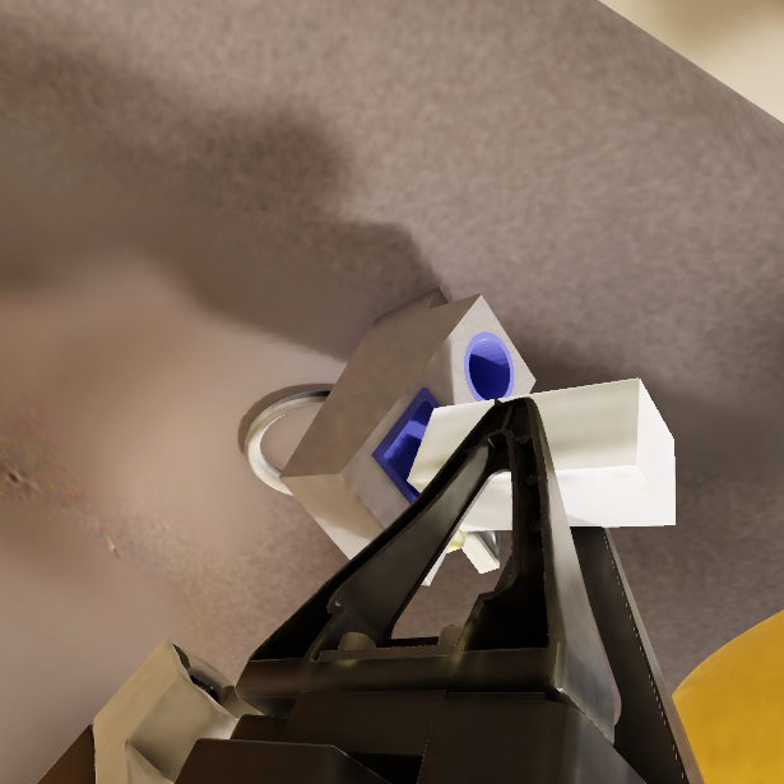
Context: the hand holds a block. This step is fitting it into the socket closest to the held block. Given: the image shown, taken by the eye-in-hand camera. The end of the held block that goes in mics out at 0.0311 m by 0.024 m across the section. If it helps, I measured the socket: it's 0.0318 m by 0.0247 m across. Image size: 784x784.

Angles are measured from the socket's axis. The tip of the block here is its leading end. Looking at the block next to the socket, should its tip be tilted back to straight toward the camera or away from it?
Its tip should be tilted back away from the camera.
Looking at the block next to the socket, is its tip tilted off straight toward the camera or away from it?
Its tip is tilted off toward the camera.
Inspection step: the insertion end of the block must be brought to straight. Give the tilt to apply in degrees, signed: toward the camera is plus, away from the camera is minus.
-9°
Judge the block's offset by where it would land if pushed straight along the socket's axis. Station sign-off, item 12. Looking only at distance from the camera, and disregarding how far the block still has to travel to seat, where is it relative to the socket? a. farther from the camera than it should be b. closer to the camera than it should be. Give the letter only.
b
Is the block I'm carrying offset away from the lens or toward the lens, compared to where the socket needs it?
It's offset toward the lens.
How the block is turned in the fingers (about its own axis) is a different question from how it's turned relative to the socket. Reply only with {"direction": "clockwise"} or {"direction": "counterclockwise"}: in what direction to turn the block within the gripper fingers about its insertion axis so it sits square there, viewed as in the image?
{"direction": "clockwise"}
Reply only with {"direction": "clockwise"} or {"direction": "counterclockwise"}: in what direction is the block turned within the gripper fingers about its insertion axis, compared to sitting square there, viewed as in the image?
{"direction": "counterclockwise"}
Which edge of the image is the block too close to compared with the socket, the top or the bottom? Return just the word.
bottom
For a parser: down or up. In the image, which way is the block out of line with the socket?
down
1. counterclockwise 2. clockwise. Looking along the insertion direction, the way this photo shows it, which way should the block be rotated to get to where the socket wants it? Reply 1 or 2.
2
